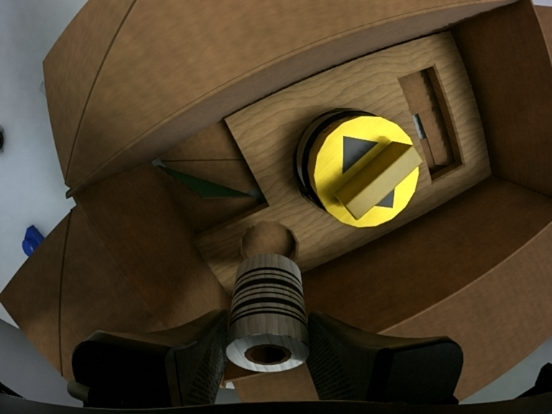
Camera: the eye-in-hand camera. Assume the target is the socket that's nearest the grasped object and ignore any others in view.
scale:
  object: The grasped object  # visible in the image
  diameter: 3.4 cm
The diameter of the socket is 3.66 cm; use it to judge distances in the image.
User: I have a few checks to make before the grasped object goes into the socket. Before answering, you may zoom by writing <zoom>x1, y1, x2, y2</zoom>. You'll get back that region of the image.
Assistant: <zoom>160, 160, 400, 400</zoom>
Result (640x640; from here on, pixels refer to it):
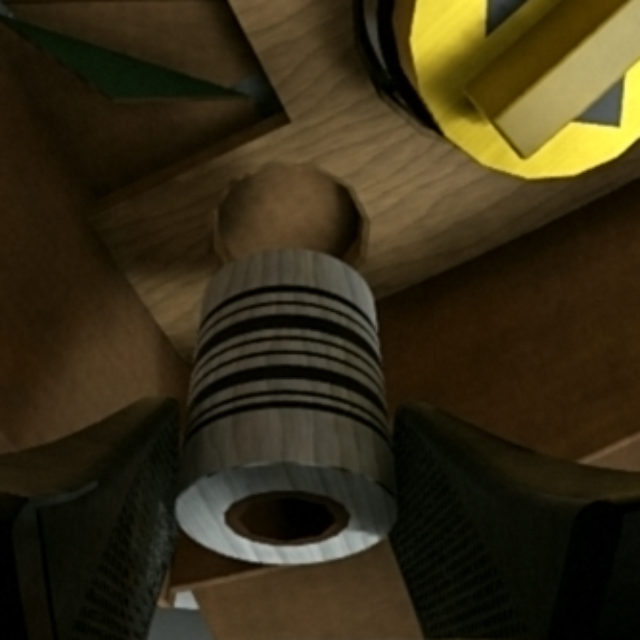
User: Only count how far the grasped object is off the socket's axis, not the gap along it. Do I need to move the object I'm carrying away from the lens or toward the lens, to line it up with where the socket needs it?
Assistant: I need to move it away from the lens.
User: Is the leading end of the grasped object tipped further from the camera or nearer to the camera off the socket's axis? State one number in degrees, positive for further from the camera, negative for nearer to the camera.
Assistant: -11
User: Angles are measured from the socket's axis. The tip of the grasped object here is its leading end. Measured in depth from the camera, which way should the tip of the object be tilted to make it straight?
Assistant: Away from the camera
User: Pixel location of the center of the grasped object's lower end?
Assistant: (287, 312)
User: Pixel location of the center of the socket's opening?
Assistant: (288, 237)
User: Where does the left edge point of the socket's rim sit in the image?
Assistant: (208, 235)
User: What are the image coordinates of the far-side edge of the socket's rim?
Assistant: (287, 304)
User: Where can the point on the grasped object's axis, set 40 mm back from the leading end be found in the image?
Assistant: (287, 488)
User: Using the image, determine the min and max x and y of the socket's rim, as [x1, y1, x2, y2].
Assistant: [209, 164, 366, 303]
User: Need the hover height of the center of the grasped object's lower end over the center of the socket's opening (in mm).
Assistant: 36.6 mm
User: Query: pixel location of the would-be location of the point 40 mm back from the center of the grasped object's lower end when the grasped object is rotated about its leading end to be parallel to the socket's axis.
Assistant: (286, 457)
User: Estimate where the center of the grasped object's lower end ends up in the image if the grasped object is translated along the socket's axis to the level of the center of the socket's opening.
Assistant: (288, 229)
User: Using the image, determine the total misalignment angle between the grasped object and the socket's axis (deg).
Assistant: 11°
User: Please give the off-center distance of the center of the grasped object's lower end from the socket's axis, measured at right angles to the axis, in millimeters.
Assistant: 2.2 mm
